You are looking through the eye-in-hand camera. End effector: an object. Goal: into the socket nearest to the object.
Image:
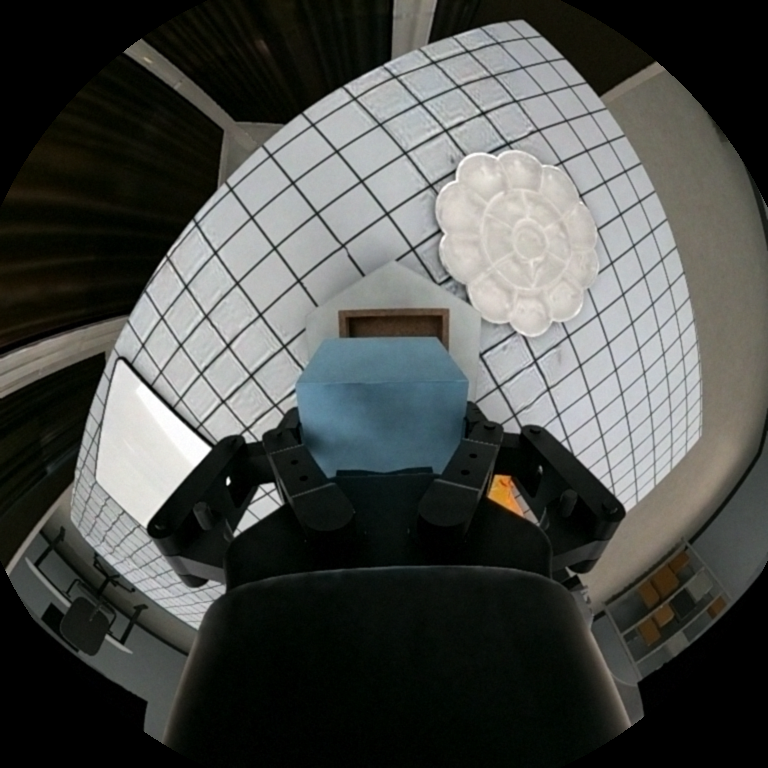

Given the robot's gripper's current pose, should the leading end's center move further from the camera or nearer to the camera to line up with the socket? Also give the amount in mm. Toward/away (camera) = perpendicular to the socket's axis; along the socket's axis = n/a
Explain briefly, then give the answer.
Leading end at (381, 388), socket at (394, 362)
Gap along the axis ≈ 36.7 mm
Pushed straight in, it lands at (381, 372)
Its miss has a component of 8.4 px further from the camera
Scale that way ≈ 1.23 px/mm
Offset = 8.4 / 1.23 = 6.8 mm
So: 6.8 mm nearer
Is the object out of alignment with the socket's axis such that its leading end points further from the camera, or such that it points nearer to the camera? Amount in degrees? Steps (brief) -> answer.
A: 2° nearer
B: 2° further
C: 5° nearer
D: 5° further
If it were straight, the object would be seen about 20° from end-on
It's seen about 25° from end-on
Its tail end leans 25 - 20 = 5° further from the camera, so its leading end points nearer to the camera
So: C
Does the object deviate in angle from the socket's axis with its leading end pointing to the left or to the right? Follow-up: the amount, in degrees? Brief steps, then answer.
Leading end at (381, 388)
50 mm back along its center line: (382, 429)
If it were straight, that would be at (381, 423)
The difference has a component of 0.5 px to the right
At about 1.96 px/mm, that's 0.5 / 1.96 = 0.3 mm
Its tail end leans asin(0.3 / 50) = 0° that way
So: 0°
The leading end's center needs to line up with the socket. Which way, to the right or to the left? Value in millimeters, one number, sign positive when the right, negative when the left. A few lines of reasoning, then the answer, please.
Leading end at (381, 388), socket at (394, 362)
Gap along the axis ≈ 36.7 mm
Pushed straight in, it lands at (381, 372)
Its miss has a component of 14.7 px to the left
Scale that way ≈ 1.28 px/mm
Offset = 14.7 / 1.28 = 11.5 mm
So: 11.5
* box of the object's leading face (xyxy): [323, 336, 437, 434]
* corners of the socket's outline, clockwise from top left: (344, 317), (443, 315), (440, 404), (350, 407)
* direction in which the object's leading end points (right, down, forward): [-0.03, -0.40, 0.91]
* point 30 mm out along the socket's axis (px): (397, 374)
